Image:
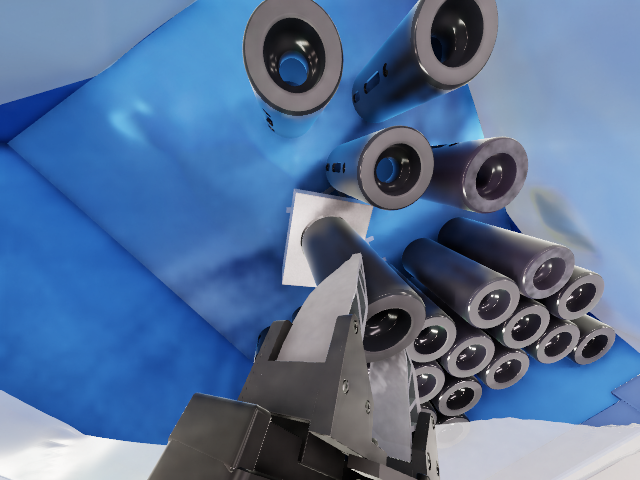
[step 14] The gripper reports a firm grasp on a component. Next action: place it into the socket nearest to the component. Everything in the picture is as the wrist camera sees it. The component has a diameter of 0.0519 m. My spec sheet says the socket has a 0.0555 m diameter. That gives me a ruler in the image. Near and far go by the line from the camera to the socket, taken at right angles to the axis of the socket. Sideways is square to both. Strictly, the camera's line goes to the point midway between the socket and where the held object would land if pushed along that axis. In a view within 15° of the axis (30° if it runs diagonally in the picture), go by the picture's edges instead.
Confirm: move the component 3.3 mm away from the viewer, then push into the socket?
No. Tilt the component's rear end 9° toward the viewer, pivoting on its leading end. Then make that move, and slide it straight in.
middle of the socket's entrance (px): (327, 241)
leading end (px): (328, 241)
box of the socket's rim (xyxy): [300, 214, 354, 266]
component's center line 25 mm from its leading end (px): (335, 253)
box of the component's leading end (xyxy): [301, 216, 352, 263]
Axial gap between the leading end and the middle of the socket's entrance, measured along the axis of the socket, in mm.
Unclear from this far: roughly 0 to 19 mm. A closer look would help.
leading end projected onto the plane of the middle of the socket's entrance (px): (326, 238)
